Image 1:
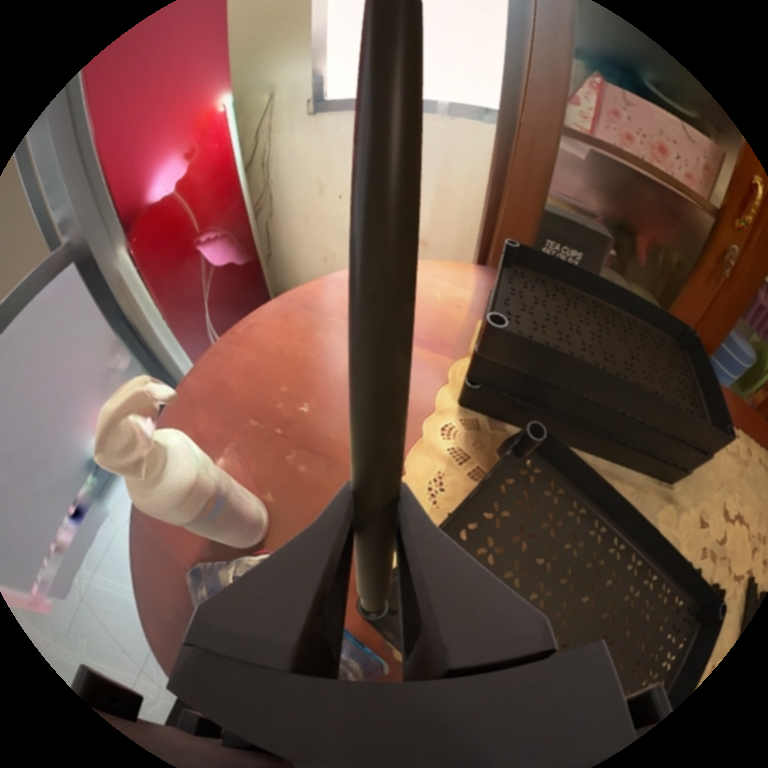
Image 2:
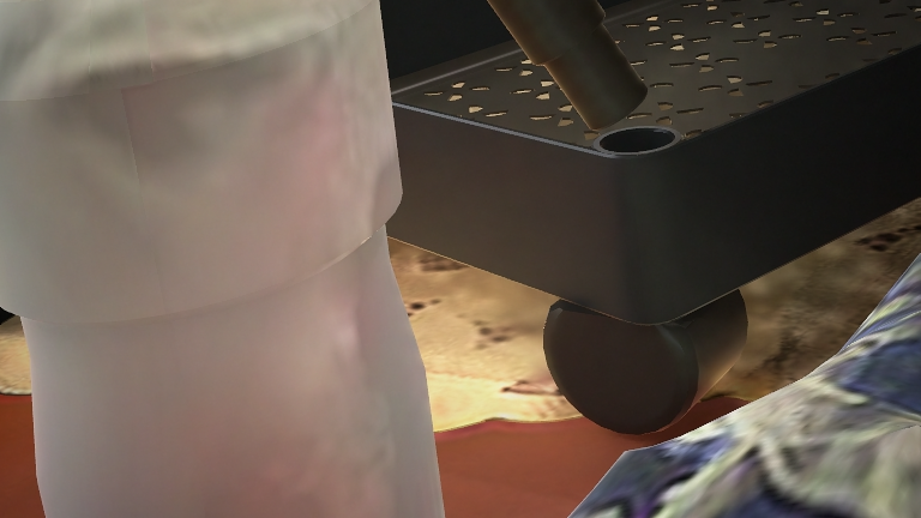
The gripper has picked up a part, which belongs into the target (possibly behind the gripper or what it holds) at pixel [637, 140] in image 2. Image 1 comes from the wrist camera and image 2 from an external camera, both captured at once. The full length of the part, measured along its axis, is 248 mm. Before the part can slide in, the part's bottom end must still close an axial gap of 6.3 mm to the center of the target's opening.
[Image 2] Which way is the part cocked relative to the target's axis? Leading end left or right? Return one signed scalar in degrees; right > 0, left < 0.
29
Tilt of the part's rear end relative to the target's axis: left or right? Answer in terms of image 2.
Left
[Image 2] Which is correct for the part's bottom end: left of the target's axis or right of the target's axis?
Left
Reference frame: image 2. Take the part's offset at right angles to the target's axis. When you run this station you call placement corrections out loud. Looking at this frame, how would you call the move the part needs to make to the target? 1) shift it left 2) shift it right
2
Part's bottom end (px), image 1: (373, 602)
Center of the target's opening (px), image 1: (372, 605)
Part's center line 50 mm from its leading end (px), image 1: (374, 555)
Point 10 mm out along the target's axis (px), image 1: (372, 607)
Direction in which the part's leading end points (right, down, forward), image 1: [-0.03, 0.91, 0.40]
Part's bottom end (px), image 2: (620, 110)
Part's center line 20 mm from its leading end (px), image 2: (561, 27)
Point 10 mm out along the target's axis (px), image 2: (632, 90)
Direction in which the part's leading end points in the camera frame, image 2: [0.59, 0.76, 0.27]
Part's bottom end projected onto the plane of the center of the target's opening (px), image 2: (622, 141)
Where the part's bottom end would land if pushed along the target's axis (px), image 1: (373, 601)
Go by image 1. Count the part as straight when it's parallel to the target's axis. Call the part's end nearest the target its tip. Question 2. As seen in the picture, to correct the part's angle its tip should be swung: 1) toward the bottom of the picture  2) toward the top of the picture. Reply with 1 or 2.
2
